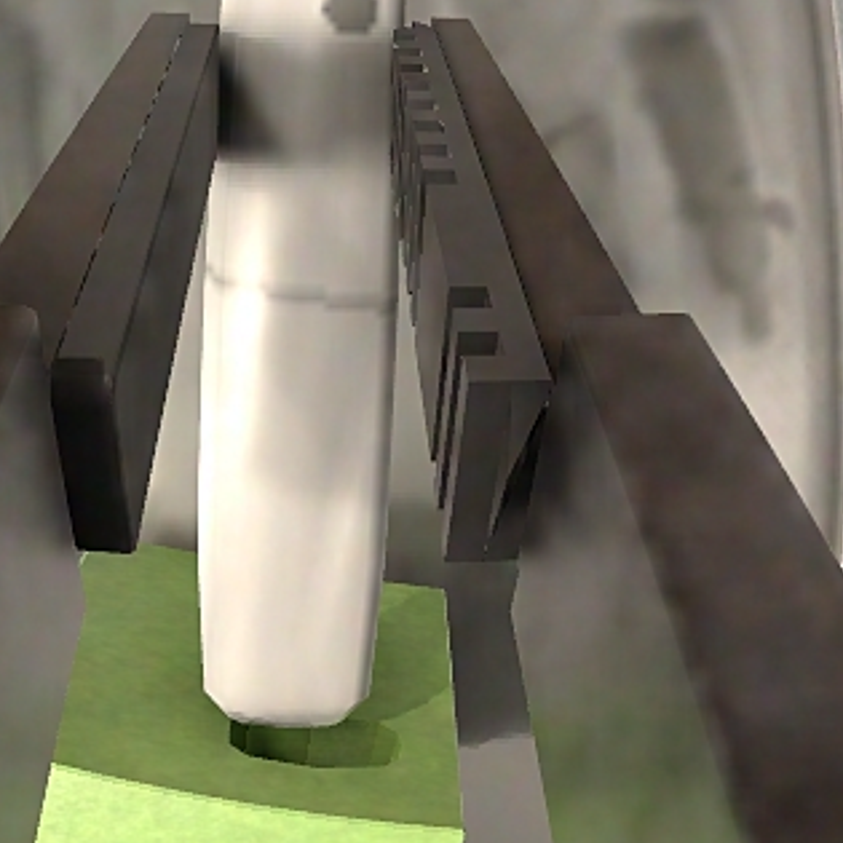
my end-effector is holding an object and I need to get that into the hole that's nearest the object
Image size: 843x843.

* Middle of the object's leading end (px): [285, 717]
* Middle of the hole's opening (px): [315, 739]
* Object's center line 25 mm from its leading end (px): [292, 556]
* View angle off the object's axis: 46°
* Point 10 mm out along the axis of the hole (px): [326, 676]
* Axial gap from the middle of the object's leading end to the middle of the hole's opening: 0.1 cm
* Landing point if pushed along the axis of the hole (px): [284, 725]
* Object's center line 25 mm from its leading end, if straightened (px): [312, 545]
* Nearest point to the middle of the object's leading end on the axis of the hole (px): [317, 731]

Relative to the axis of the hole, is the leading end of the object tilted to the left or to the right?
Right

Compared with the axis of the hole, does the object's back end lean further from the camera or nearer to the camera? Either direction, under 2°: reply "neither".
Nearer

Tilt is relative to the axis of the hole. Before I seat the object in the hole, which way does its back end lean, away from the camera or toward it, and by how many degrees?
Toward the camera, by 7 degrees.
